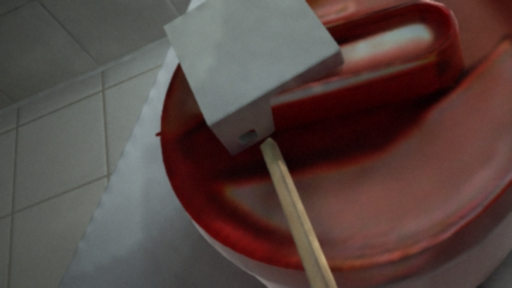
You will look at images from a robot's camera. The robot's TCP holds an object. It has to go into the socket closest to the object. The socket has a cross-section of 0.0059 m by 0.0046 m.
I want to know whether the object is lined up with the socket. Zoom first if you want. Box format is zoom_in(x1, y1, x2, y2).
zoom_in(210, 90, 340, 220)
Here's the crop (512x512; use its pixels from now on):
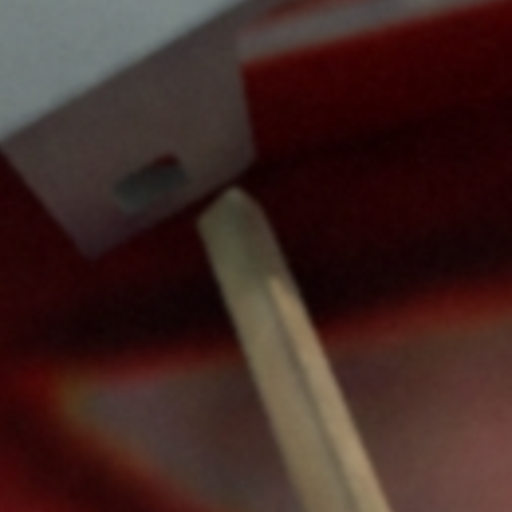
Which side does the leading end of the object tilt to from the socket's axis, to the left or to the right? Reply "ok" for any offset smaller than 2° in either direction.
Right
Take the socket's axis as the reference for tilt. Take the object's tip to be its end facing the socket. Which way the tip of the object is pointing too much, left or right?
It points too much to the right.
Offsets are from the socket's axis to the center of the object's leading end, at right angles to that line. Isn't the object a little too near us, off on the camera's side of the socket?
No
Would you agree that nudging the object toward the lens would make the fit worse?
No
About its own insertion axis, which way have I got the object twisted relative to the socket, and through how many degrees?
Counterclockwise, through 18 degrees.
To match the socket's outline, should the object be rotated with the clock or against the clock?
with
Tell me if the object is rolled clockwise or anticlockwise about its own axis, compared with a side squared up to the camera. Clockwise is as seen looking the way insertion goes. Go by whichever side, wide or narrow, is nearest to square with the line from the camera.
Anticlockwise
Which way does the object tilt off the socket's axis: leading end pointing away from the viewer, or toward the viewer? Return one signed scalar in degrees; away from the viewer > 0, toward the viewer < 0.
23
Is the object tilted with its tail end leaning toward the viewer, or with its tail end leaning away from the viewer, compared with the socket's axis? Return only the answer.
Toward
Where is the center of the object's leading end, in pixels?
(228, 215)
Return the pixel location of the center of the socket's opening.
(149, 184)
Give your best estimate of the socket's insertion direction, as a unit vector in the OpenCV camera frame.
[-0.37, -0.72, 0.59]
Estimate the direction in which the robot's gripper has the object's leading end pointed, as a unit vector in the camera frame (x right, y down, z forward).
[-0.18, -0.49, 0.85]
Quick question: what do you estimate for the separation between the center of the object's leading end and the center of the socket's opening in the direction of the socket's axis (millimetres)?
3.2 mm
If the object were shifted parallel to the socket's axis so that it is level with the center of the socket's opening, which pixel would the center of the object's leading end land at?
(212, 186)
